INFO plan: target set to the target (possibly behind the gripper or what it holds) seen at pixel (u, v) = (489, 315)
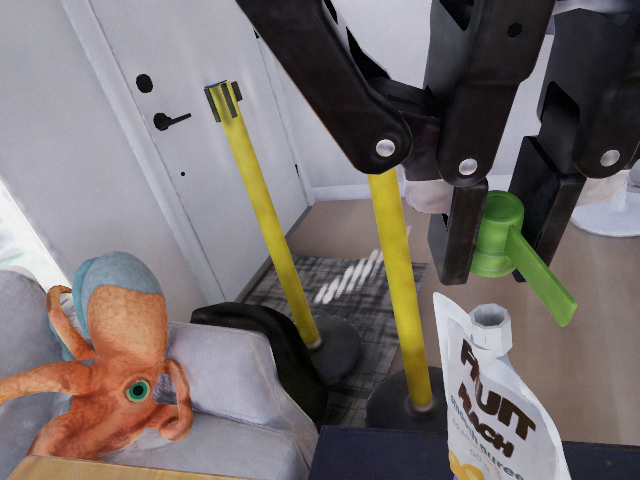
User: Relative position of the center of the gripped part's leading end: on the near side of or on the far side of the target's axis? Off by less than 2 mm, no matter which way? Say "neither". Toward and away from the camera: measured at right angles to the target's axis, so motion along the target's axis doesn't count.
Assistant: neither
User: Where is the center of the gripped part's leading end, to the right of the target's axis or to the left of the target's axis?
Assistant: right
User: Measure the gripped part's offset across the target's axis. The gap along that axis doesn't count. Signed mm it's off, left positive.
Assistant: -1.1 mm
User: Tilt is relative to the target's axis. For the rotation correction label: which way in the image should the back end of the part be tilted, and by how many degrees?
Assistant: Left, 10°
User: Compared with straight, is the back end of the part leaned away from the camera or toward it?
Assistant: Toward the camera
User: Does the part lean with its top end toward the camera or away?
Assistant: toward
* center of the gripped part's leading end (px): (487, 254)
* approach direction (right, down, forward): [0.25, 0.83, 0.49]
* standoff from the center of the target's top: 23.2 mm
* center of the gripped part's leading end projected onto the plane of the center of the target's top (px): (492, 313)
